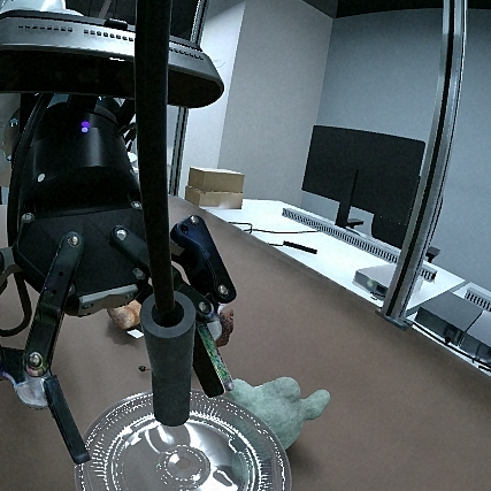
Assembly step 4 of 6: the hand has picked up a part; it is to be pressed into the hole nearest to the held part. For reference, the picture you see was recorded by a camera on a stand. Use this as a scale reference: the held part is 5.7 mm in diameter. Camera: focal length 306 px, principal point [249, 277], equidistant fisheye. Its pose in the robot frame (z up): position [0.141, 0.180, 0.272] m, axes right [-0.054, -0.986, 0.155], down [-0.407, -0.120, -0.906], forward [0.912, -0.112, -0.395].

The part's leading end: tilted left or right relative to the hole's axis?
right
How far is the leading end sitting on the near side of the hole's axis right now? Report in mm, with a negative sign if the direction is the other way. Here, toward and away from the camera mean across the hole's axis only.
3.2
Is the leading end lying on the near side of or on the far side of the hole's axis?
near side
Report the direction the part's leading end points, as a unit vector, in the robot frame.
[0.39, -0.03, -0.92]
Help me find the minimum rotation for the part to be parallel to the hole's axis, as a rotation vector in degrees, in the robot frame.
[3, -4, 1]
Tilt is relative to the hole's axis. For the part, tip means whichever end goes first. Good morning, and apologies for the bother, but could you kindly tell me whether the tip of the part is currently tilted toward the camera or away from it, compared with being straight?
Toward
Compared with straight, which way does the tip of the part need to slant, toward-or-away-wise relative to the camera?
Away from the camera
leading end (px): [165, 305]
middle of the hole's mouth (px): [167, 312]
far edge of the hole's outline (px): [166, 298]
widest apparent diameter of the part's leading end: 19 px
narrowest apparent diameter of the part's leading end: 15 px
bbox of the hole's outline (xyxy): [151, 298, 184, 327]
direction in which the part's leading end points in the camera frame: [-0.13, 0.68, 0.72]
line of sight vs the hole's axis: 32 degrees
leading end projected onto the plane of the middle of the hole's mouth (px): [166, 321]
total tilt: 5 degrees
